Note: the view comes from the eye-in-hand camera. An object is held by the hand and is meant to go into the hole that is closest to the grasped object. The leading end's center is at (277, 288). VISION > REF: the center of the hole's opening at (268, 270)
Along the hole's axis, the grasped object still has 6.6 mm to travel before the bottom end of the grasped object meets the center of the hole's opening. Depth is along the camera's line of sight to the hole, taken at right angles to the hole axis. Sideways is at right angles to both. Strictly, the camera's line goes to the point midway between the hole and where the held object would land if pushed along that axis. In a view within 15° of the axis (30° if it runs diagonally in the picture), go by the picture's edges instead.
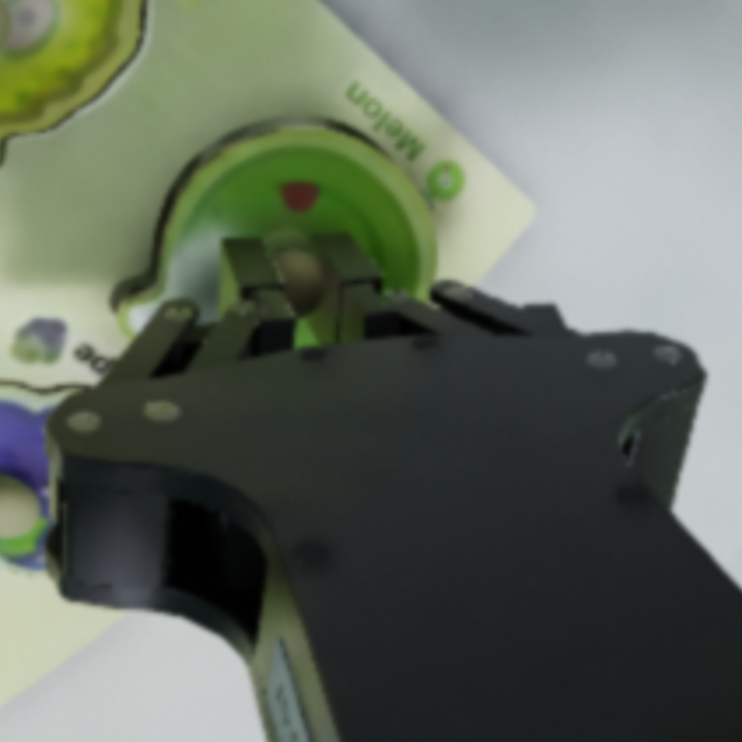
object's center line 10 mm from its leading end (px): (289, 303)
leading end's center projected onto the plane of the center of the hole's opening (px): (267, 274)
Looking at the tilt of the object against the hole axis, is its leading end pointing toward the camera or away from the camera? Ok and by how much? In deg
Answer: 10° away
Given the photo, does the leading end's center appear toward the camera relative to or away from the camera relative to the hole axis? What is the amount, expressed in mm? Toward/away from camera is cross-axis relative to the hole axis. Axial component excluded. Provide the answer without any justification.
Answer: 1 mm away
